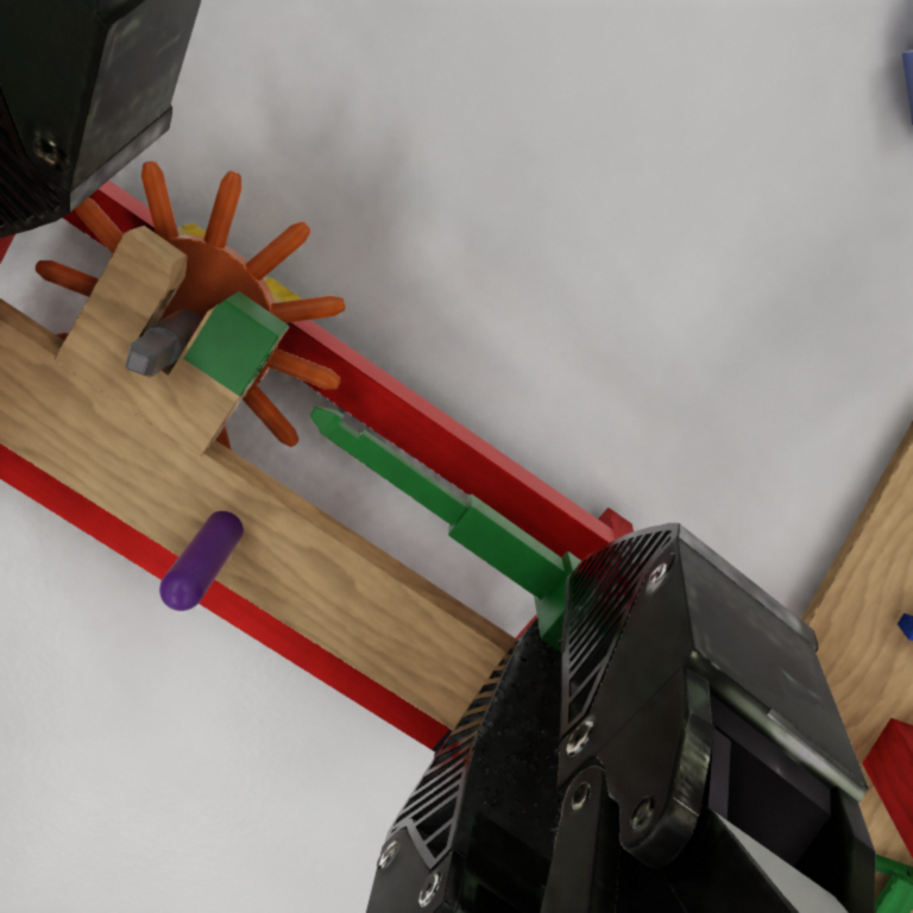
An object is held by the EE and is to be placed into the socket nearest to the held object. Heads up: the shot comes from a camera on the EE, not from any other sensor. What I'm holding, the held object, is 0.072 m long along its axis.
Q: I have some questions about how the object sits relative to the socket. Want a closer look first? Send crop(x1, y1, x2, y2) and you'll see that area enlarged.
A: crop(220, 260, 480, 520)
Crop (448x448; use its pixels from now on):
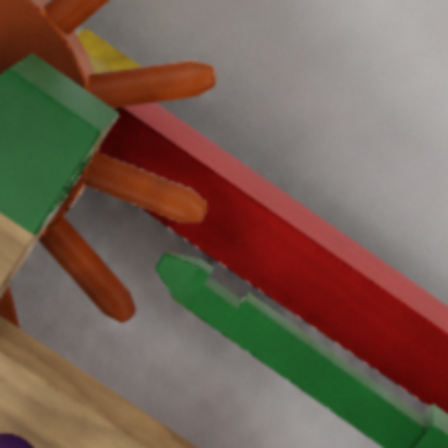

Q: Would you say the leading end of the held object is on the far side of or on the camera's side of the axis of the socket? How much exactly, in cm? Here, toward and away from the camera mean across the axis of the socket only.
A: Unclear from this view: somewhere between 1.60 cm to the camera's side and 0.20 cm to the far side. I'd look again from closer, or from another side.

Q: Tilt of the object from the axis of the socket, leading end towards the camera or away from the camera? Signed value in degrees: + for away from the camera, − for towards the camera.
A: 0

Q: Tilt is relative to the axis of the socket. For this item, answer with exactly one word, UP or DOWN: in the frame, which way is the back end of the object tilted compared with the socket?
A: DOWN
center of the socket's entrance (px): (72, 181)
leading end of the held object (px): (160, 259)
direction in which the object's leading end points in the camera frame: [-0.80, -0.58, -0.15]
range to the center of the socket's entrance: 19.5 cm
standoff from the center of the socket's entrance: 1.32 cm
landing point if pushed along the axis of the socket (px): (62, 194)
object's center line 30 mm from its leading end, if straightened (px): (373, 402)
